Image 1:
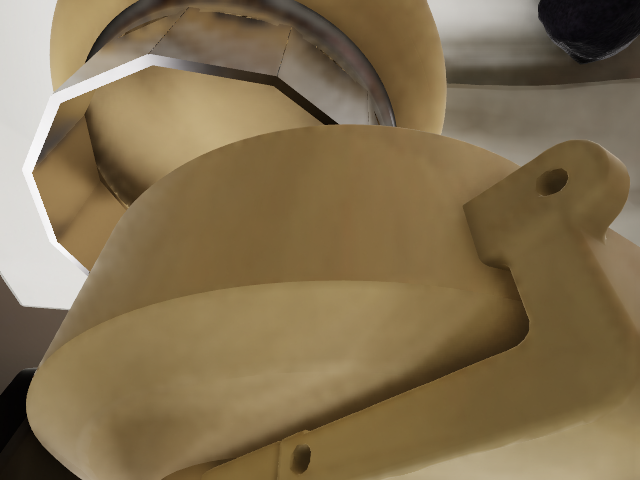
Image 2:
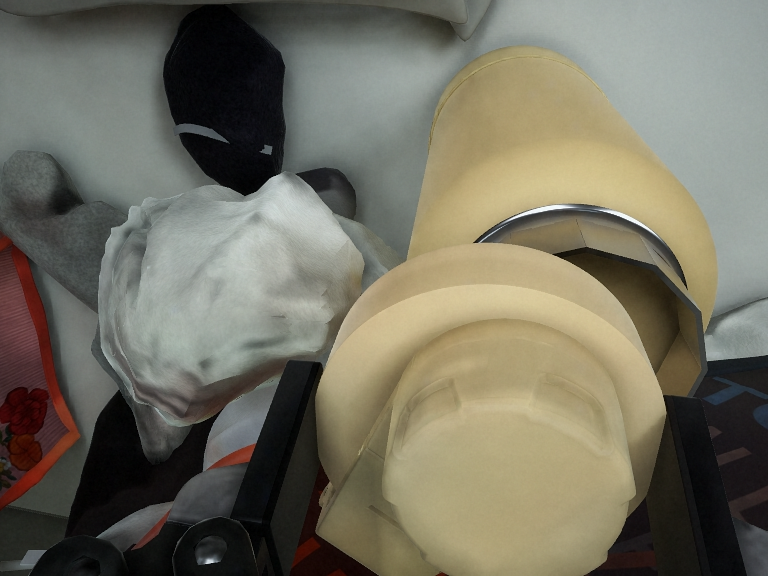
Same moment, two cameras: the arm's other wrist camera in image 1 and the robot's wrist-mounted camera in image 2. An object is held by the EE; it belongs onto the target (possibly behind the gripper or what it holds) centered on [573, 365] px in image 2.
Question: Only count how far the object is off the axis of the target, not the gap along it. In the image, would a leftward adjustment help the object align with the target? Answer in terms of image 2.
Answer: No
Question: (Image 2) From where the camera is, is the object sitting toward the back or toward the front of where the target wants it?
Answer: front
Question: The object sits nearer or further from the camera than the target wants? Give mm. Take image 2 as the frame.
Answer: Nearer, 8.7 mm.
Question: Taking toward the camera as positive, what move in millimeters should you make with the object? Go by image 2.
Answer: -8.7 mm
